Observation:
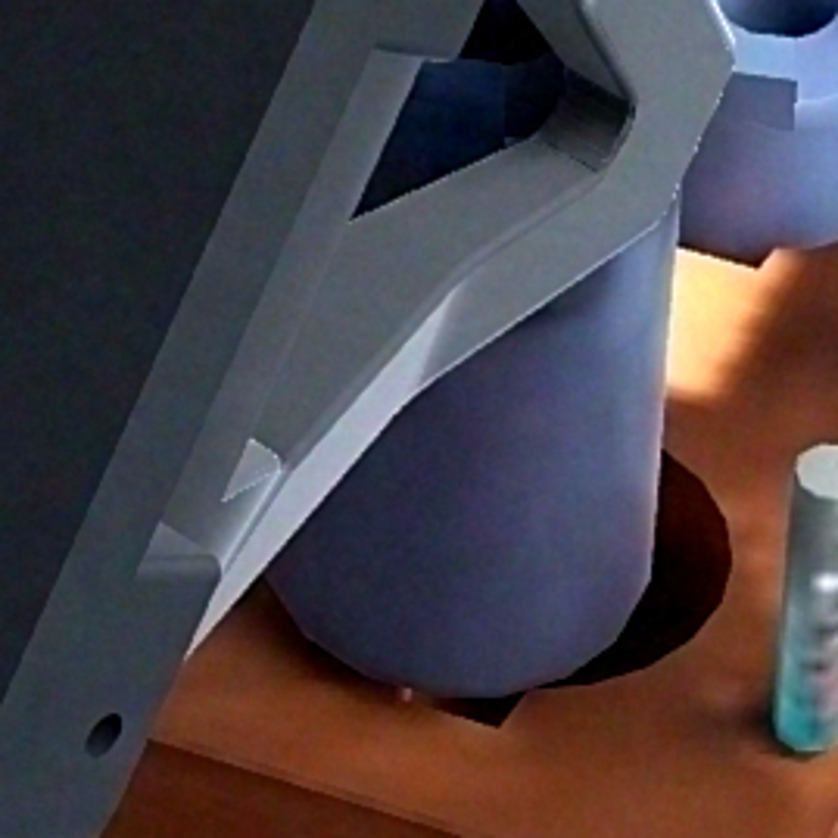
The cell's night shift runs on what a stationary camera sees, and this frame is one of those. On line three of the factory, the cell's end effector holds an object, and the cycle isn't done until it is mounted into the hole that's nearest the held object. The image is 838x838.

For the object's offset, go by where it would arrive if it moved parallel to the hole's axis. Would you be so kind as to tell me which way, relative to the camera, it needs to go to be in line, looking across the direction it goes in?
Away from the camera
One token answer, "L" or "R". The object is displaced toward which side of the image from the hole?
L
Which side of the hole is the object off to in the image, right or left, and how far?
Left, 6 mm
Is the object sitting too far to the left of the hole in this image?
Yes
